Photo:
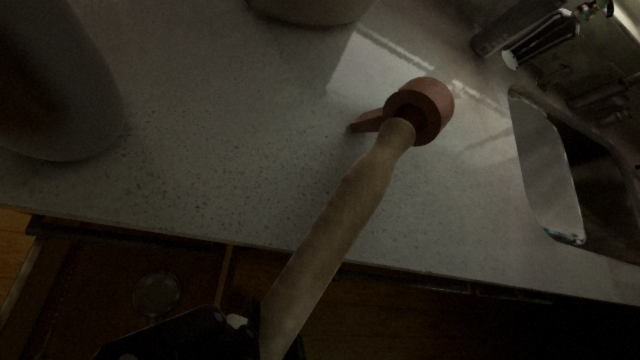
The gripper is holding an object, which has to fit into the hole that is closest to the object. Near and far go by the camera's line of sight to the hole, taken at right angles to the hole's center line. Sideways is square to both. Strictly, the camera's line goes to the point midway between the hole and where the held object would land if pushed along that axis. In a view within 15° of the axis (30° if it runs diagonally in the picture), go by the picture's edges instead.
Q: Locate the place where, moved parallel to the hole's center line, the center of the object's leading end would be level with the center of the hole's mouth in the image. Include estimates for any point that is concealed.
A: x=411, y=119
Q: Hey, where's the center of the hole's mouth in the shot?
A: x=409, y=120
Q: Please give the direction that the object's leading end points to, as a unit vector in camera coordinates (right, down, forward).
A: [0.53, -0.68, 0.50]
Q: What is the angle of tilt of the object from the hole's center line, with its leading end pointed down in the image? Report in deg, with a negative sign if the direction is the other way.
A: -9
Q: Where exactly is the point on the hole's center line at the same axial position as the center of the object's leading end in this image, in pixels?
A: x=397, y=131
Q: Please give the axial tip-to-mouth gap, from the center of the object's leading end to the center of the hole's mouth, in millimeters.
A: 27.6 mm
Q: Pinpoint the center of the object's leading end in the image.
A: x=399, y=131
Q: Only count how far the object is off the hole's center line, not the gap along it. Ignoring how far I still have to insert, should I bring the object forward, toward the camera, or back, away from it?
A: I should bring it back.
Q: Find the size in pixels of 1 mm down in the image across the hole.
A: 0.9
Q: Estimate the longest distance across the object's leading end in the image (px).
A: 34 px
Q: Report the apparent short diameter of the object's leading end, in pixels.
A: 26 px
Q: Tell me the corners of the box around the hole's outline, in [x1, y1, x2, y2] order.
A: [393, 103, 426, 135]
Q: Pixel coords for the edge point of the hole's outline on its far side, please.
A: x=399, y=130
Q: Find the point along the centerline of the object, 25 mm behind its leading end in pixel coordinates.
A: x=389, y=145
